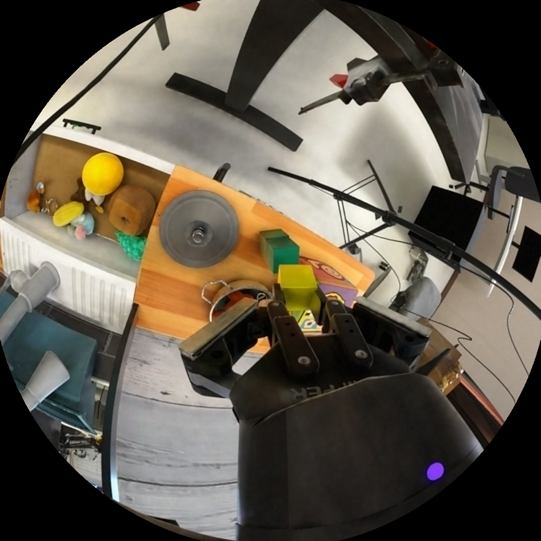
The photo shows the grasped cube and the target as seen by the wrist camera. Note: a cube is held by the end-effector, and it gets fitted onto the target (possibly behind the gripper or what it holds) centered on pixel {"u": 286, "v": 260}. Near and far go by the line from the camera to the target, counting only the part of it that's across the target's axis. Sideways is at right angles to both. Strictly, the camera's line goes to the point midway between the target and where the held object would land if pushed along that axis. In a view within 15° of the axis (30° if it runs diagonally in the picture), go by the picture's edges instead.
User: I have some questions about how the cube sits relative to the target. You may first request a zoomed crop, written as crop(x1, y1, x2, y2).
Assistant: crop(240, 220, 340, 320)
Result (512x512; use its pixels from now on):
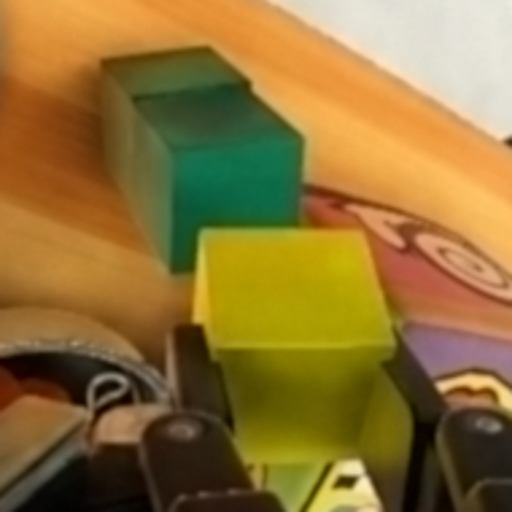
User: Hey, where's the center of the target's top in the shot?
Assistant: [238, 207]
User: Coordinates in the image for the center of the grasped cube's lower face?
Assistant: [273, 291]
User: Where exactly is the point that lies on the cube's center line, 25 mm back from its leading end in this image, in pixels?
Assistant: [291, 394]
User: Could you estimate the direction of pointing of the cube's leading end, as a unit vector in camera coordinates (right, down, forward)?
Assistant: [-0.03, -0.66, 0.75]
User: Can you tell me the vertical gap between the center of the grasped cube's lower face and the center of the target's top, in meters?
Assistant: 0.0281 m
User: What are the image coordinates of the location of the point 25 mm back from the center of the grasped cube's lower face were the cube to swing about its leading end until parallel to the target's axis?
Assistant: [332, 368]
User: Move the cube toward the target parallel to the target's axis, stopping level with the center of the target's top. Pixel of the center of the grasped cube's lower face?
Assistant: [219, 223]
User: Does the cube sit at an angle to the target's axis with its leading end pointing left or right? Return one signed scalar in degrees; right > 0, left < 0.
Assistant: 19
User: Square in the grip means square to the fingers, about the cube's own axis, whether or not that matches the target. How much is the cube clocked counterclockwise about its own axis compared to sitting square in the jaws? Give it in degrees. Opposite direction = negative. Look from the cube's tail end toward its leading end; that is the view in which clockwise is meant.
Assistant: -1
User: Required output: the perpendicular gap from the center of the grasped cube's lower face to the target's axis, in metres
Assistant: 0.0050 m
